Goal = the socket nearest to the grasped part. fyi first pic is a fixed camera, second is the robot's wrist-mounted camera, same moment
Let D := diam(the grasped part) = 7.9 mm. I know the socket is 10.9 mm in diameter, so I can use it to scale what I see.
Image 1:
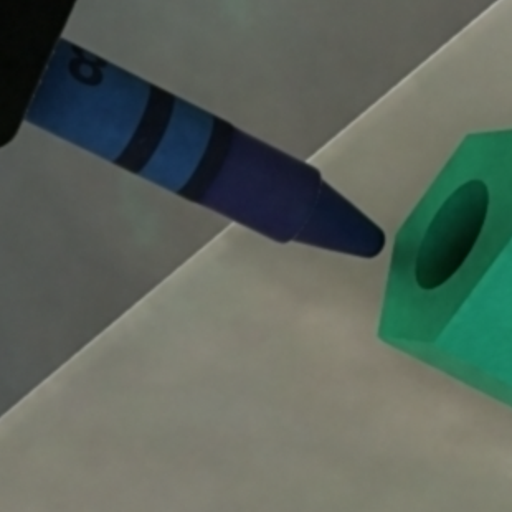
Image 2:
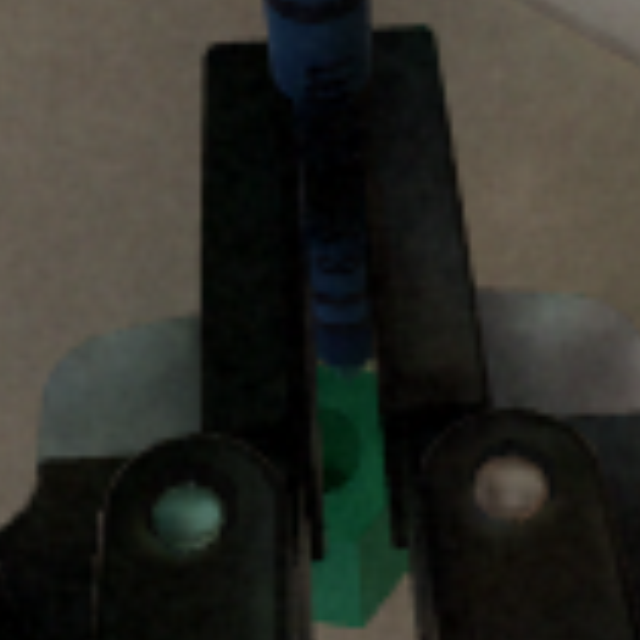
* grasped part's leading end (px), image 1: [381, 247]
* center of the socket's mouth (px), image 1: [451, 234]
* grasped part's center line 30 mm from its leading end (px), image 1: [97, 106]
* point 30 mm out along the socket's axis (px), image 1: [161, 77]
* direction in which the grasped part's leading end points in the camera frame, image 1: [0.86, 0.40, 0.32]
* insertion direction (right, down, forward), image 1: [0.84, 0.42, 0.33]
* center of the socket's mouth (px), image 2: [314, 449]
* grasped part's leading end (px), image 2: [348, 372]
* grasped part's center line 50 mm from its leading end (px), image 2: [327, 128]
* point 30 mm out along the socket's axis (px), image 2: [299, 343]
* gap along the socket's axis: 2 mm
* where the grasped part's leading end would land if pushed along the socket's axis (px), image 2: [349, 378]
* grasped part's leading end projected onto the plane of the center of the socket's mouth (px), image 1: [397, 255]
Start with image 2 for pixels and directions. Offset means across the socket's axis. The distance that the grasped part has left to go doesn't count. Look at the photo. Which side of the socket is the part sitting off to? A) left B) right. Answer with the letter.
B
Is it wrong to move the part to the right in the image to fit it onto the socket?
Yes
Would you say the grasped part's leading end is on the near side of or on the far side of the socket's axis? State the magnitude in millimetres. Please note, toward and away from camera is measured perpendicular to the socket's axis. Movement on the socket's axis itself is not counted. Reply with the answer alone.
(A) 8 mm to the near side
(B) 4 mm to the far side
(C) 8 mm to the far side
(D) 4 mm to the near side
C
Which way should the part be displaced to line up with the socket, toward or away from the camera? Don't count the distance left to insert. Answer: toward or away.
toward
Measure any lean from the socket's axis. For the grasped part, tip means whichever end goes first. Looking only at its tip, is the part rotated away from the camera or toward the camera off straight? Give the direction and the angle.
Toward the camera, 2°
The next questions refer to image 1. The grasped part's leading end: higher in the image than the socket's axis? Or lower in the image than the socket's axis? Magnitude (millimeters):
lower, 4 mm
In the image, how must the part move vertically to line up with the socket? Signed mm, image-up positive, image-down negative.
+4 mm
